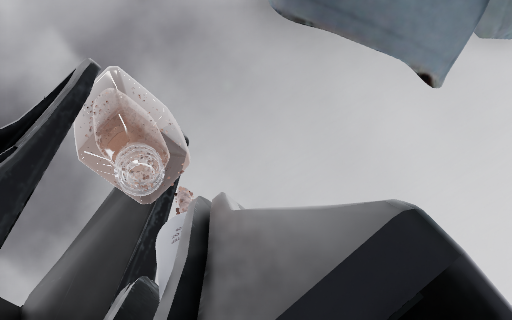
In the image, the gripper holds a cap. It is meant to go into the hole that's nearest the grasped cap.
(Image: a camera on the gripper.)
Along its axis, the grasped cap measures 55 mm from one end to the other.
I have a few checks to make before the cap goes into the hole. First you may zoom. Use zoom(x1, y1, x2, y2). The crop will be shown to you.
zoom(100, 100, 240, 240)
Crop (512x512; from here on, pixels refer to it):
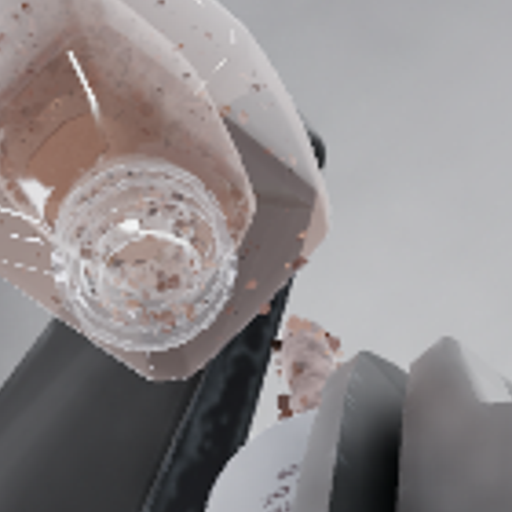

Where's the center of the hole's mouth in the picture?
(150, 283)

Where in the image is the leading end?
(301, 335)

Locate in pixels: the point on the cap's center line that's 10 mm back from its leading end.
(313, 401)

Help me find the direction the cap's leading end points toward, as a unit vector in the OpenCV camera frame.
[-0.19, -0.36, 0.92]

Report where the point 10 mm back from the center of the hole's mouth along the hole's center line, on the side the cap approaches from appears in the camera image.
(172, 354)

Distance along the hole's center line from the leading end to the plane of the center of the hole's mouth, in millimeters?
7.2 mm

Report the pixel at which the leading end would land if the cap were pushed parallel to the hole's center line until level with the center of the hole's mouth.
(280, 285)

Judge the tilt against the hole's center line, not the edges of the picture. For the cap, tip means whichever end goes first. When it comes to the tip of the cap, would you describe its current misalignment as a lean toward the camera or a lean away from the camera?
Away

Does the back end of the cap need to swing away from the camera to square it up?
Yes

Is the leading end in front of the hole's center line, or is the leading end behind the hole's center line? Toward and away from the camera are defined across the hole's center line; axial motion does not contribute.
Behind

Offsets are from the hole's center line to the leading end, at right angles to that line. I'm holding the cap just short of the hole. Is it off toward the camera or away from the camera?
It's off away from the camera.

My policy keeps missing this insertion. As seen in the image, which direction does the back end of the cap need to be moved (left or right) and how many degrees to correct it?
Right, 5.4 degrees
